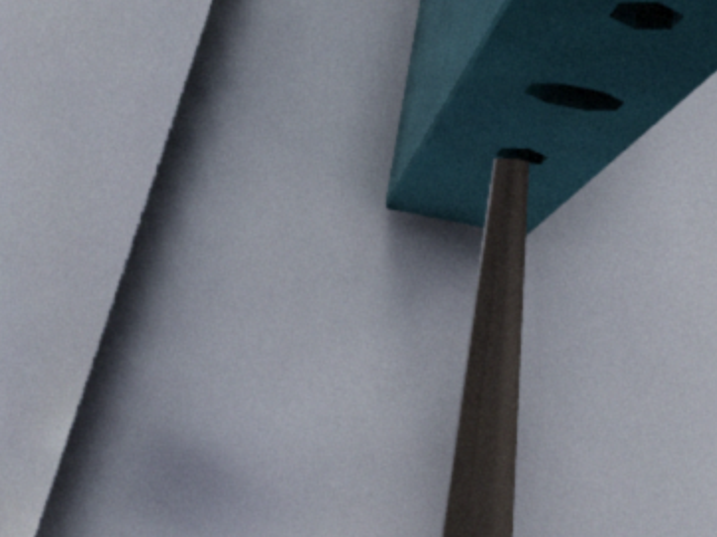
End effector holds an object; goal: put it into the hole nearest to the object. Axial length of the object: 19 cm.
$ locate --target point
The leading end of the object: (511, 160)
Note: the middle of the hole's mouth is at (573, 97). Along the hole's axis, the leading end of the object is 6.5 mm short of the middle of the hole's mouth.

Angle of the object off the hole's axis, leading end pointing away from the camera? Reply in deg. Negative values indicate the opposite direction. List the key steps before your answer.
If it were straight, the object would be seen about 73° from end-on
It's seen about 86° from end-on
Its back end leans 86 - 73 = 13° further from the camera, so its leading end points nearer to the camera
Final answer: -13

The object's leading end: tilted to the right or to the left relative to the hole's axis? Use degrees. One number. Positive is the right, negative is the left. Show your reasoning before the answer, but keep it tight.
Leading end at (511, 160)
20 mm back along its center line: (484, 456)
If it were straight, that would be at (468, 456)
The difference has a component of 14.6 px to the right
At about 15.44 px/mm, that's 14.6 / 15.44 = 0.9 mm
Its back end leans asin(0.9 / 20) = 3° that way, so its leading end points to the left
Final answer: -3

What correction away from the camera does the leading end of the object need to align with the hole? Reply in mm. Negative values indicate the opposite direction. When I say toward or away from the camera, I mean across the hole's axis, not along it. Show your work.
Leading end at (511, 160), hole at (573, 97)
Gap along the axis ≈ 6.5 mm
Pushed straight in, it lands at (524, 71)
Its miss has a component of 18.8 px nearer to the camera
Scale that way ≈ 4.84 px/mm
Offset = 18.8 / 4.84 = 3.9 mm
Final answer: 3.9

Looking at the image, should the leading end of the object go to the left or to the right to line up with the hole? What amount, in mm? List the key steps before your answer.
Leading end at (511, 160), hole at (573, 97)
Gap along the axis ≈ 6.5 mm
Pushed straight in, it lands at (524, 71)
Its miss has a component of 52.6 px to the left
Scale that way ≈ 14.34 px/mm
Offset = 52.6 / 14.34 = 3.7 mm
Final answer: right, 3.7 mm

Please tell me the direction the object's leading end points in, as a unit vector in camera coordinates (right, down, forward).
[0.10, -0.99, 0.08]

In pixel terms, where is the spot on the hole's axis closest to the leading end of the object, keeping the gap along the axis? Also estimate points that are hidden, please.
(562, 183)
